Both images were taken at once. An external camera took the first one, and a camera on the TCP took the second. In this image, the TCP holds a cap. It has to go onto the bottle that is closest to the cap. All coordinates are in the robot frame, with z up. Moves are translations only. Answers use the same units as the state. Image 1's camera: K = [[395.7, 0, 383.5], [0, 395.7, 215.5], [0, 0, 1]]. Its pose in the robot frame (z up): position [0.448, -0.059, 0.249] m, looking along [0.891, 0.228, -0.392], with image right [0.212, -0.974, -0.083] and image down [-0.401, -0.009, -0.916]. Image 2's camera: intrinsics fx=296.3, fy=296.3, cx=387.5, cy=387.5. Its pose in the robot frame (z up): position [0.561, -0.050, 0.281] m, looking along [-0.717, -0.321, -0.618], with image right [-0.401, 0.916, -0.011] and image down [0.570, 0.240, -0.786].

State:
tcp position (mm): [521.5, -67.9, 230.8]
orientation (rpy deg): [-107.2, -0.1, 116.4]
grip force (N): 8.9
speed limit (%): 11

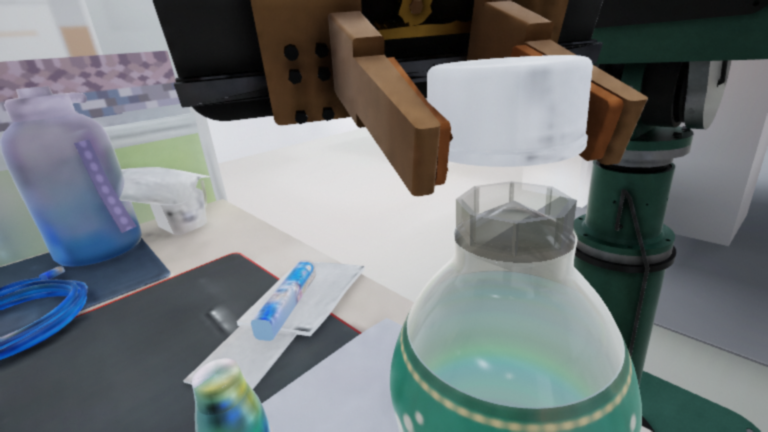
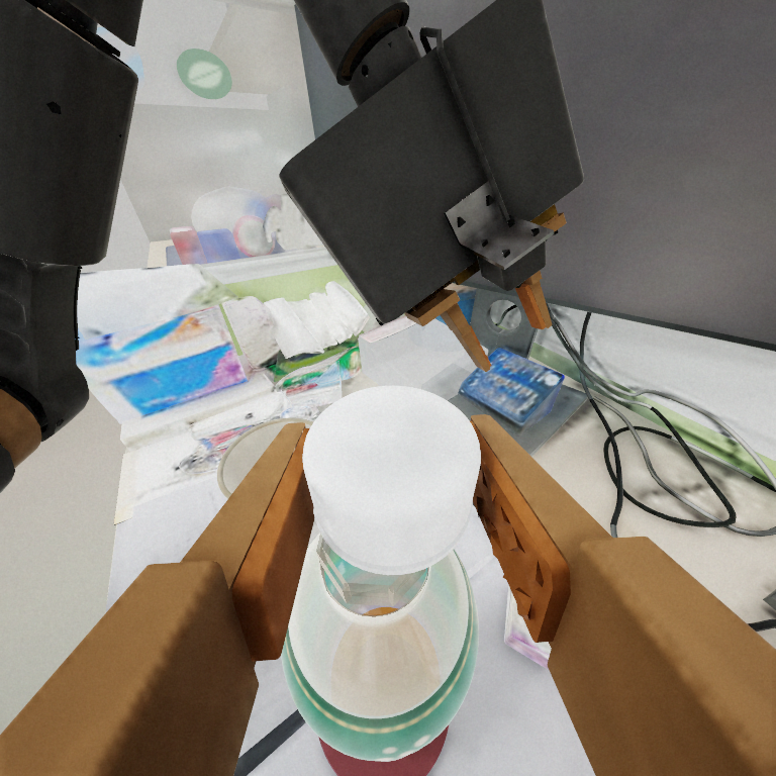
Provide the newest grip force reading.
8.9 N
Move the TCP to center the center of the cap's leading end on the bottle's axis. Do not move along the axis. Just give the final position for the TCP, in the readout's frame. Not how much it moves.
[524.7, -71.0, 230.8]
